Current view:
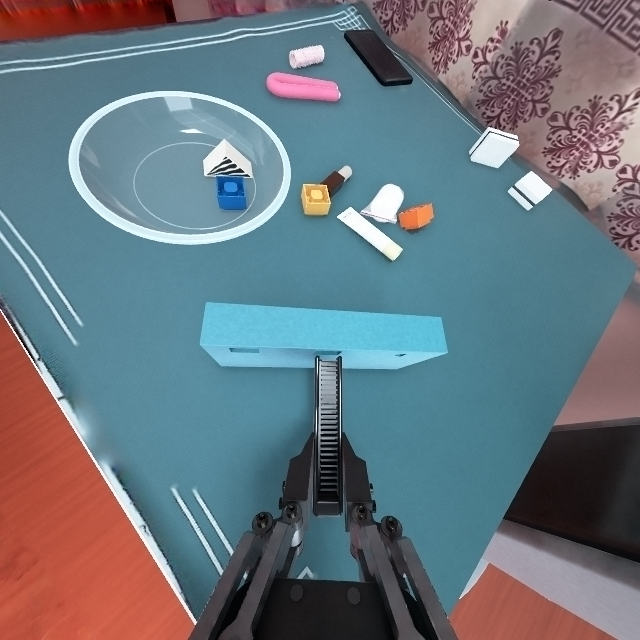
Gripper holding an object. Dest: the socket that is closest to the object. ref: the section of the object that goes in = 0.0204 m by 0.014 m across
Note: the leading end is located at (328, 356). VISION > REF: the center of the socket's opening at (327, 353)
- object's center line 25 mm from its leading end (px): (327, 389)
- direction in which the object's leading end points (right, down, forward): [0.01, -0.97, 0.25]
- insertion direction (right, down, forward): [-0.02, -0.94, 0.34]
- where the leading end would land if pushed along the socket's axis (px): (327, 352)
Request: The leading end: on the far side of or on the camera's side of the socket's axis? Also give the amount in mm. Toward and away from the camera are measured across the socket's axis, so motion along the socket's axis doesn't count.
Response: Hard to tell from this view: somewhere between 12.0 mm to the camera's side and 4.0 mm to the far side. A closer look or another angle would help.
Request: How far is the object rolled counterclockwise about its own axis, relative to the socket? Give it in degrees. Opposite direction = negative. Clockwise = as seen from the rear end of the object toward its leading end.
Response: 8
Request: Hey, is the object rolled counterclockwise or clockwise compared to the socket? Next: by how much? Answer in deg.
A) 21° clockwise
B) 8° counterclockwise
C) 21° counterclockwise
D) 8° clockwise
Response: B
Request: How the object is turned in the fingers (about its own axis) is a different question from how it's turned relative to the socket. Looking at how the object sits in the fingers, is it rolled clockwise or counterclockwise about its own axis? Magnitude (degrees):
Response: 6° clockwise
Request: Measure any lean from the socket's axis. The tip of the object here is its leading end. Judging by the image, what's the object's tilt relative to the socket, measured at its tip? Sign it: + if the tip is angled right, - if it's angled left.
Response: 2°
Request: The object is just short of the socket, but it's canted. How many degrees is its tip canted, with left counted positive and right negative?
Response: -2°
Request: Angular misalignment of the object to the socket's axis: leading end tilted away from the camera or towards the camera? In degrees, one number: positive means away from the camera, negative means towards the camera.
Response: -6
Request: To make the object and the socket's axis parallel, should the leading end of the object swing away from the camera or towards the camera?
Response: away
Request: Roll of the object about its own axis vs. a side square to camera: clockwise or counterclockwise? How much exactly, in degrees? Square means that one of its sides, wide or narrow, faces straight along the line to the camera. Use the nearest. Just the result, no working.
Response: 5° clockwise
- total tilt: 6°
